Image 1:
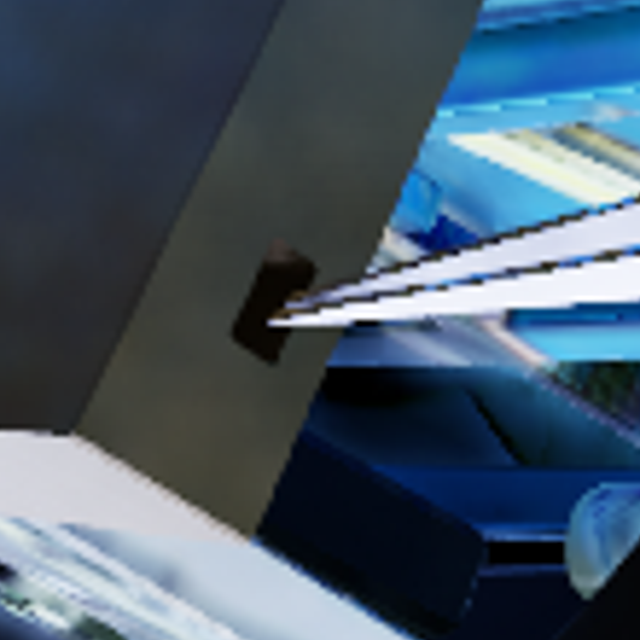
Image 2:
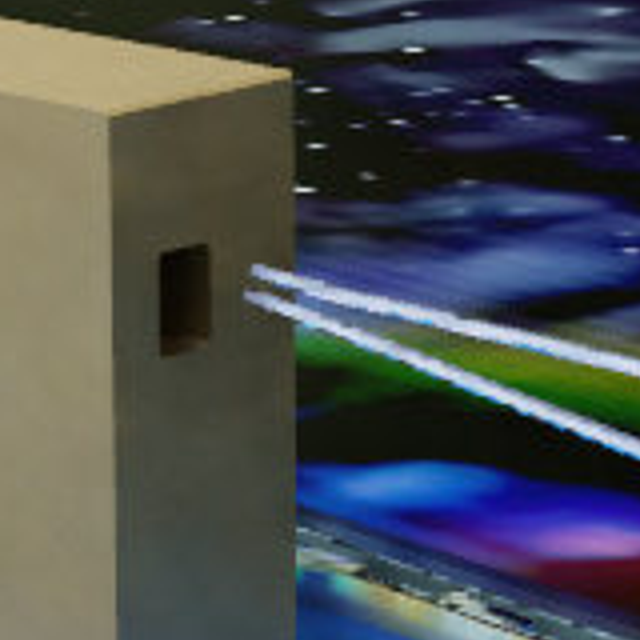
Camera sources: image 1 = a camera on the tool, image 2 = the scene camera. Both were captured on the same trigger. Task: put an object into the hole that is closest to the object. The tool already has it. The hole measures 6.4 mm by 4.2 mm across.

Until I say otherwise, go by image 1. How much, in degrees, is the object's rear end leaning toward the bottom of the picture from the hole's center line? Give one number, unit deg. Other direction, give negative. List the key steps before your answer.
Leading end at (284, 310)
20 mm back along its center line: (508, 268)
If it were straight, that would be at (518, 321)
The difference has a component of 52.5 px toward the top of the picture
At about 19.38 px/mm, that's 52.5 / 19.38 = 2.7 mm
Its rear end leans asin(2.7 / 20) = 8° that way, so its leading end points toward the bottom of the picture
=> -8

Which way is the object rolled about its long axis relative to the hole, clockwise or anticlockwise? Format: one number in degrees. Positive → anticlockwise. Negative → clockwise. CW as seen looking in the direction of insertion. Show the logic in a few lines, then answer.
Across its leading end, its midline runs from (280, 305) to (287, 315)
Matched to the hole, that would run from (279, 307) to (288, 313)
So it's rolled about 21° clockwise
=> -21

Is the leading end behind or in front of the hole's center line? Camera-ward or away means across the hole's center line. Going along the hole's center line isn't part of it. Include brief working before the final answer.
Image 1: leading end at (284, 310), hole at (274, 301)
Image 2: leading end at (250, 283), hole at (184, 300)
Let g be the gap along the axis, d the offset away from image 1's camera, and s the offset downward in image 1
s ≈ 0.5 mm
In image 1 it looks 0.6 mm out along the axis: 0.64 g + 0.77 d = 0.6
In image 2 it looks 3.5 mm out along the axis: 0.71 g - 0.51 d - 0.48 s = 3.5
Solving: g = 3.6 mm, d = -2.3 mm
=> in front
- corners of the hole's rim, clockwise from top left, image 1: (274, 235), (319, 267), (274, 368), (227, 337)
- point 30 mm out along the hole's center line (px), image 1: (629, 317)
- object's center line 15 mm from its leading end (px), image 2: (455, 348)
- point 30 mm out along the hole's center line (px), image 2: (570, 390)
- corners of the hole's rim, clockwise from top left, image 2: (158, 253), (210, 241), (211, 346), (159, 359)
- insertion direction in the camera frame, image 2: [-0.61, -0.20, 0.77]
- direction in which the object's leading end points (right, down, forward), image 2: [-0.69, -0.28, 0.67]
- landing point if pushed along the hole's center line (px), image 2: (206, 273)
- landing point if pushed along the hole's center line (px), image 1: (245, 308)

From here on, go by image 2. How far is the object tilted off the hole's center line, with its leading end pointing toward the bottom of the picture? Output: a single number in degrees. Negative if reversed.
-4

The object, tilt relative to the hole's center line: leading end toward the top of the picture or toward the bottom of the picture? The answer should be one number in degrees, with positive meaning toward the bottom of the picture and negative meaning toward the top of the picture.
-4
